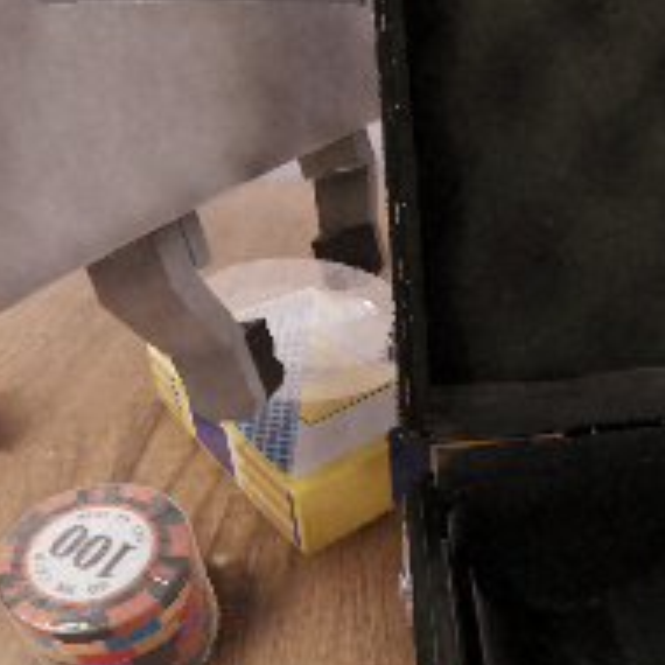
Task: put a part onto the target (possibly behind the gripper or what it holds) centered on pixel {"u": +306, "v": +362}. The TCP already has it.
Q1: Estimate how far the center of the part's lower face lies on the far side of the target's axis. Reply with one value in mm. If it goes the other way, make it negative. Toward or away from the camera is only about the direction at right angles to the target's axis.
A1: 0.1
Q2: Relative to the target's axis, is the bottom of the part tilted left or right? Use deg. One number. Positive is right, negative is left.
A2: -9
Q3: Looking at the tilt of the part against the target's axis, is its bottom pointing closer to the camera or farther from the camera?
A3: farther
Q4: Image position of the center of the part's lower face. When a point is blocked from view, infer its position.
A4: (299, 336)
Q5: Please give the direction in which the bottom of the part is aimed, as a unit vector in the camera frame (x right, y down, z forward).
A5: [-0.10, 0.91, 0.41]
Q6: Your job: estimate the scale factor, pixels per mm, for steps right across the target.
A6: 3.5
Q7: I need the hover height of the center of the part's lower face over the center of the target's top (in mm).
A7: 8.4 mm
